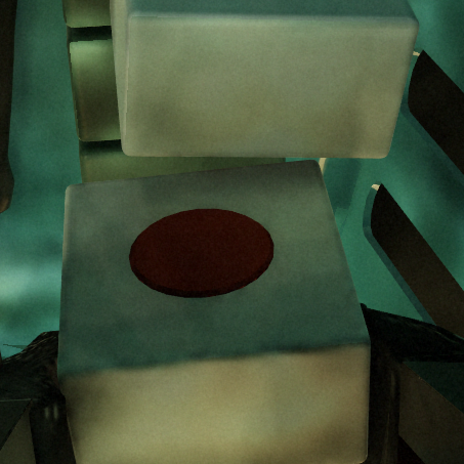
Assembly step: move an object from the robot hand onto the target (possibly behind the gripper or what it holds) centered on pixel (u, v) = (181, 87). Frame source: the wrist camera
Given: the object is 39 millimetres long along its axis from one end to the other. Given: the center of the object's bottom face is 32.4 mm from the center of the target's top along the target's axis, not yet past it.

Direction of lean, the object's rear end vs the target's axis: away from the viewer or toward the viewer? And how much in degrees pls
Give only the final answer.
toward, 4°
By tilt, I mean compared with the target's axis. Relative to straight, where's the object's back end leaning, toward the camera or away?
It's leaning toward the camera.
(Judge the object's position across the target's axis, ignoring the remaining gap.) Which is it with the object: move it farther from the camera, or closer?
Move it closer to the camera, 3 mm.
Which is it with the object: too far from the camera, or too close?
Too far from the camera, 3 mm.
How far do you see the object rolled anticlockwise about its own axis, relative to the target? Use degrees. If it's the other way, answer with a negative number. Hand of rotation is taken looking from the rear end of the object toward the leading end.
3
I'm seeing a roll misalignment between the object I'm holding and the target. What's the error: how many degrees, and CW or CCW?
3° CCW
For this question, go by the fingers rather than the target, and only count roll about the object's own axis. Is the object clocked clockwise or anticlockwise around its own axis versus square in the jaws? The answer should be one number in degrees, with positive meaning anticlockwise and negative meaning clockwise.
2
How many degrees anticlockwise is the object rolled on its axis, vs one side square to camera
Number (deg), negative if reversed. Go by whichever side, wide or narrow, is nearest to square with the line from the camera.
-1
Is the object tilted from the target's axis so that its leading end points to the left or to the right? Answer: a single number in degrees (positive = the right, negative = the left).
1
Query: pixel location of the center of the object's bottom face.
(197, 228)
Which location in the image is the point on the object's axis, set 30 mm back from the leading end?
(213, 369)
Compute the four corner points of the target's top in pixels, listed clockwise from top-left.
(65, 40), (293, 25), (288, 131), (77, 146)
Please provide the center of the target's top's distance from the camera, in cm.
18.3 cm
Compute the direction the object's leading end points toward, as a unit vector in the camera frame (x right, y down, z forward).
[-0.06, -0.63, 0.78]
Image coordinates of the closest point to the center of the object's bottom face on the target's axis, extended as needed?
(202, 210)
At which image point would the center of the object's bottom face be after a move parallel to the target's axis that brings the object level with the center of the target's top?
(177, 104)
